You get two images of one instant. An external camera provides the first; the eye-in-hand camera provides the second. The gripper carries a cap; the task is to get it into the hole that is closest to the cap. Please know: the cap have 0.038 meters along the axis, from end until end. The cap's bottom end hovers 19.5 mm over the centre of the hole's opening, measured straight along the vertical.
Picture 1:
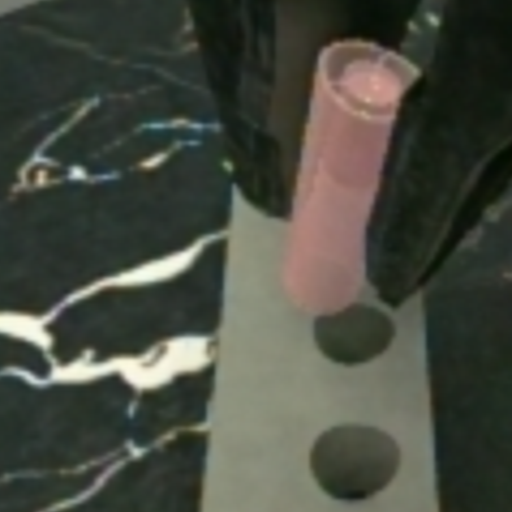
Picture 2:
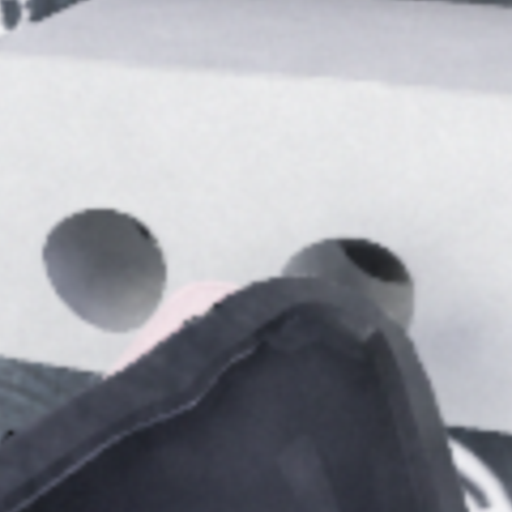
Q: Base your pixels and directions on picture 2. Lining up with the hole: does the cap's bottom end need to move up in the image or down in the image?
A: Down
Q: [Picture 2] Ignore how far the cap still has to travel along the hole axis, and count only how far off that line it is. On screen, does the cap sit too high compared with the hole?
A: Yes
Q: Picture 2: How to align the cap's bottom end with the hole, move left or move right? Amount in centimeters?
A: Right, 0.64 cm
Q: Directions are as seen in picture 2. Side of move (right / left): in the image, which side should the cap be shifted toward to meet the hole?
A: Right
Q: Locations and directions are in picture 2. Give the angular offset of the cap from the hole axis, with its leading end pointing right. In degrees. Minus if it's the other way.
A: 6
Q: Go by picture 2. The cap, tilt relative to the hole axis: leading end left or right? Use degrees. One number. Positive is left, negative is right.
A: -6
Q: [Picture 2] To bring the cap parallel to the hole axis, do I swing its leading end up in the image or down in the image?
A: Down
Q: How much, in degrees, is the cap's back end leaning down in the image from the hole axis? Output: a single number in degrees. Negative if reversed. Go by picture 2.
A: 12
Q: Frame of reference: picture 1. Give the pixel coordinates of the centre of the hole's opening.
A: (353, 332)
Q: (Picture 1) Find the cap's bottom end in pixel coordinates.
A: (320, 282)
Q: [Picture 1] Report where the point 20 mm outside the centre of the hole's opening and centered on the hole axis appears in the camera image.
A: (348, 250)
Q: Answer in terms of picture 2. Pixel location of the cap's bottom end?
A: (226, 333)
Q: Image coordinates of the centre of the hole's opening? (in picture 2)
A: (347, 301)
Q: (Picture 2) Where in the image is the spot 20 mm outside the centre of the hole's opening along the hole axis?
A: (294, 389)
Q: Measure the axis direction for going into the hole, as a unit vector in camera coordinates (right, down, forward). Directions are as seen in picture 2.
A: [0.31, -0.31, 0.90]
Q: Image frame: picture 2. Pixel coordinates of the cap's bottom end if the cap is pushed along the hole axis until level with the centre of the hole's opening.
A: (286, 254)
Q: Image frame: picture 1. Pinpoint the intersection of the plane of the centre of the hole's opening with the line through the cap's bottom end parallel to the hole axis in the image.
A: (327, 361)
